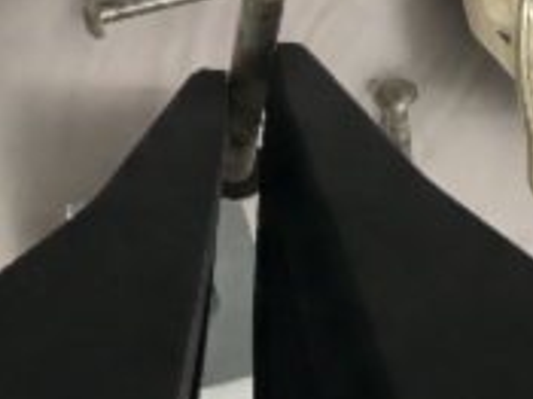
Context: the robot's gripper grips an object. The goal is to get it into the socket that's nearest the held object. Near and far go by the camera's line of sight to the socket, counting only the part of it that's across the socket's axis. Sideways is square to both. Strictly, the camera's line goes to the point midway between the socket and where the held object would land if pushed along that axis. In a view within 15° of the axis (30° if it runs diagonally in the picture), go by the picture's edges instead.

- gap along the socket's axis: 3.19 cm
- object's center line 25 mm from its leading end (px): [255, 39]

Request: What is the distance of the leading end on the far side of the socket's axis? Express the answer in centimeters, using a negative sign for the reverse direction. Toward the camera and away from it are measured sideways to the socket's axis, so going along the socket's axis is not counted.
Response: +0.28
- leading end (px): [232, 178]
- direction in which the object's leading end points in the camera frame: [-0.05, 0.57, 0.82]
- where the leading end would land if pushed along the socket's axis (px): [181, 280]
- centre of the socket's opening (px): [180, 301]
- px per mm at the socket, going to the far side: 6.9
